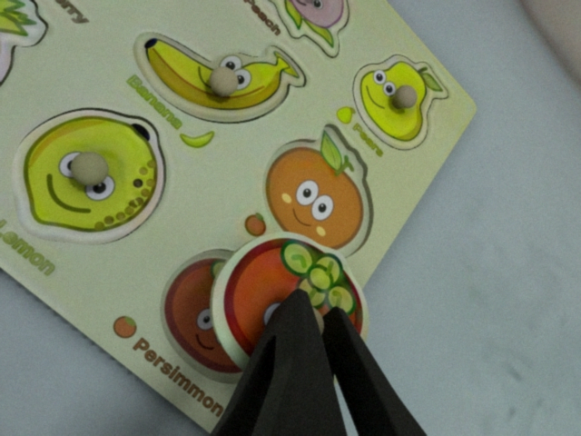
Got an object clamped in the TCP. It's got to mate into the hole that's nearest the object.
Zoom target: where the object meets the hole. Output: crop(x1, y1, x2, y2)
crop(140, 146, 430, 436)
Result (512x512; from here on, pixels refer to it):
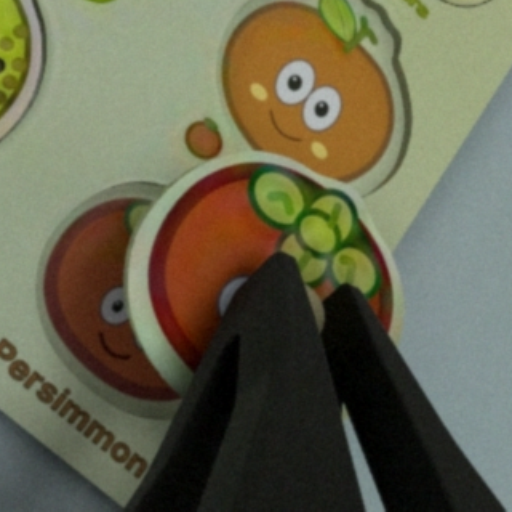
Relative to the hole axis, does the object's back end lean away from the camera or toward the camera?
toward
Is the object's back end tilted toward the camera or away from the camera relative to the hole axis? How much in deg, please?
3° toward
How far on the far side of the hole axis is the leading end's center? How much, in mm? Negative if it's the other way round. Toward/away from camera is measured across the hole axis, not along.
8.5
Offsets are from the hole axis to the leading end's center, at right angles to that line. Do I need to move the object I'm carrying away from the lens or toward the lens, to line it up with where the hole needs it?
I need to move it toward the lens.
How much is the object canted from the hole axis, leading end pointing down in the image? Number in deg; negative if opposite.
-7
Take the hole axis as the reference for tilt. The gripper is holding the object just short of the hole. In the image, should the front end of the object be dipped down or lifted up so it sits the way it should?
down
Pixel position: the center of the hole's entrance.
(158, 299)
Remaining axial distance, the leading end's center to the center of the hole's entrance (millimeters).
39.5 mm
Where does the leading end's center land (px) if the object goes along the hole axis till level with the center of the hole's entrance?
(194, 291)
